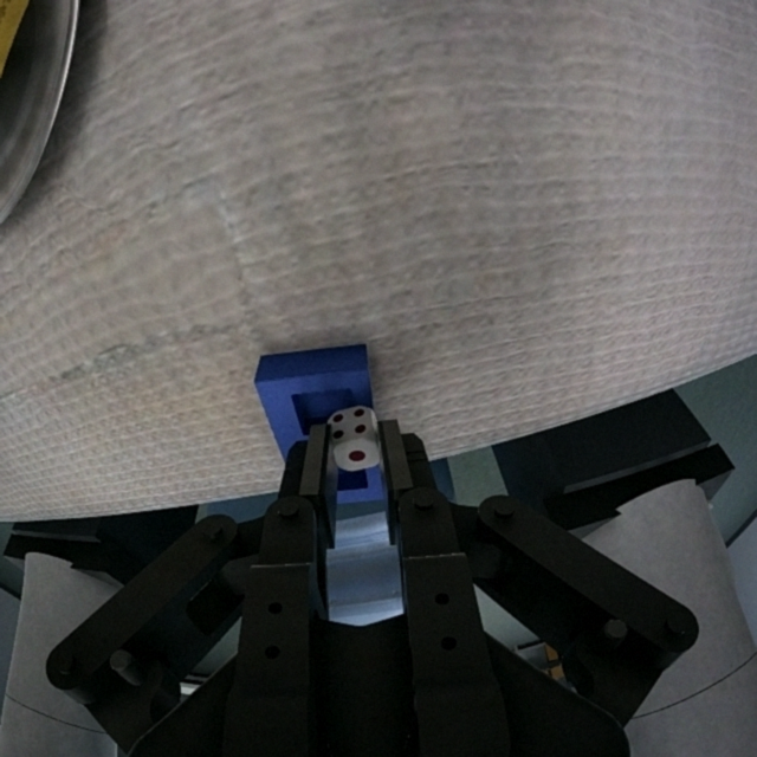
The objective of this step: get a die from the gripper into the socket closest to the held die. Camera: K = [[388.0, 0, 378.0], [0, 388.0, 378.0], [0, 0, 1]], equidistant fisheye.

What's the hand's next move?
Twist the die 10 degrees clockwise, as seen from its tail end. Shift the die 10.7 mm left. Then push it straight in.
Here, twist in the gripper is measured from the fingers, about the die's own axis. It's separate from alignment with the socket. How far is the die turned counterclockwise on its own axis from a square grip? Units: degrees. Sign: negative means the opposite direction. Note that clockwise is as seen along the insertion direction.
13
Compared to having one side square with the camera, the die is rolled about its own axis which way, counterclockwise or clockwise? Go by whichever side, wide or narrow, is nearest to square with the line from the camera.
counterclockwise
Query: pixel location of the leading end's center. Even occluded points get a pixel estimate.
(354, 422)
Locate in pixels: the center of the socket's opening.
(325, 413)
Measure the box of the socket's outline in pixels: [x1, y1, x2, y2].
[290, 387, 358, 436]
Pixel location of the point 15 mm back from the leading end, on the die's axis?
(356, 453)
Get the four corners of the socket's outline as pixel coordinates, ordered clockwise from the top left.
(290, 394), (351, 387), (358, 430), (303, 436)
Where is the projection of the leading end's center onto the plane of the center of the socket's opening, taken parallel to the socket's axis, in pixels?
(354, 417)
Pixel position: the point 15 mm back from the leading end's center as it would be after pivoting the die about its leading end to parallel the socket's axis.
(356, 454)
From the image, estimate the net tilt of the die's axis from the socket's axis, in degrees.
1 degree
